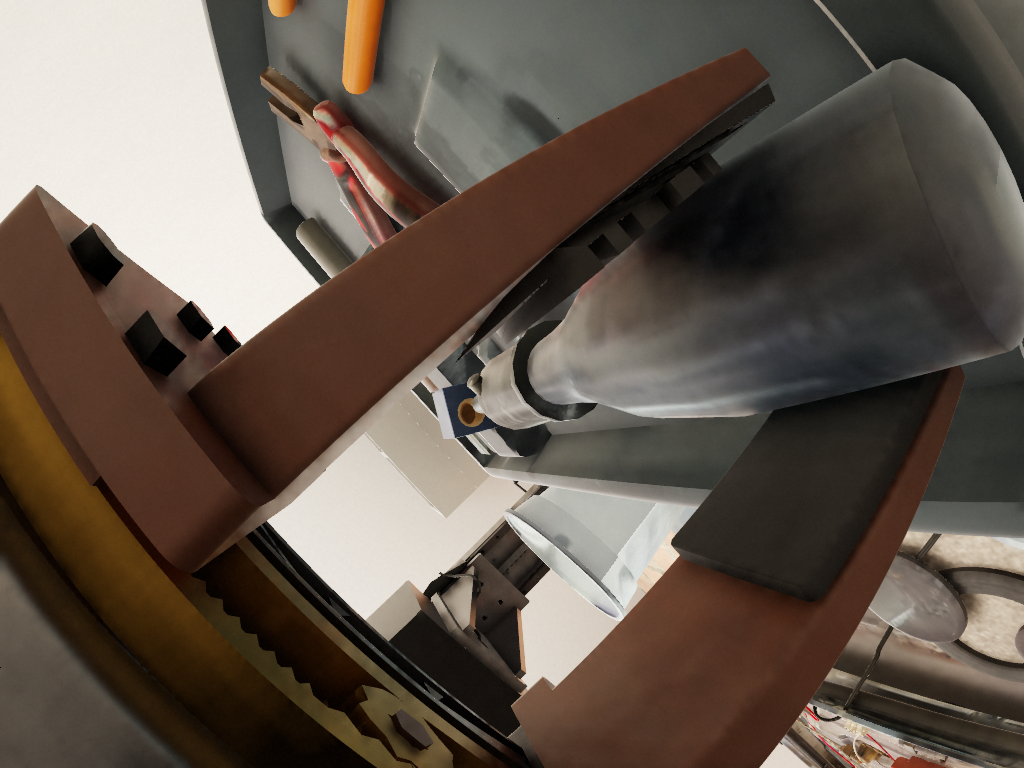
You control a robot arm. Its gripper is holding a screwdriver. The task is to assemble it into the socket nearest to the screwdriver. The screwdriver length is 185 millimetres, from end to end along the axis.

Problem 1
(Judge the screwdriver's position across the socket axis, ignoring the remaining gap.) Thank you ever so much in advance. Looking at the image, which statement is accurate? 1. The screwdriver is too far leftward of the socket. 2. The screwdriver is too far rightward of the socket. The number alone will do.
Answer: 2

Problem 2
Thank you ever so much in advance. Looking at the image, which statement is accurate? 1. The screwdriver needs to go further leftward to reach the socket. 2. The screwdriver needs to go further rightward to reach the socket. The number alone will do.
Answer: 1

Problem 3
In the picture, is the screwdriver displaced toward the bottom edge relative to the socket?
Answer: No

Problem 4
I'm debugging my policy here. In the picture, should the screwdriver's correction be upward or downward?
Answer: Downward

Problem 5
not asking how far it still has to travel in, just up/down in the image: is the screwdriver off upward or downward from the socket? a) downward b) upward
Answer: b
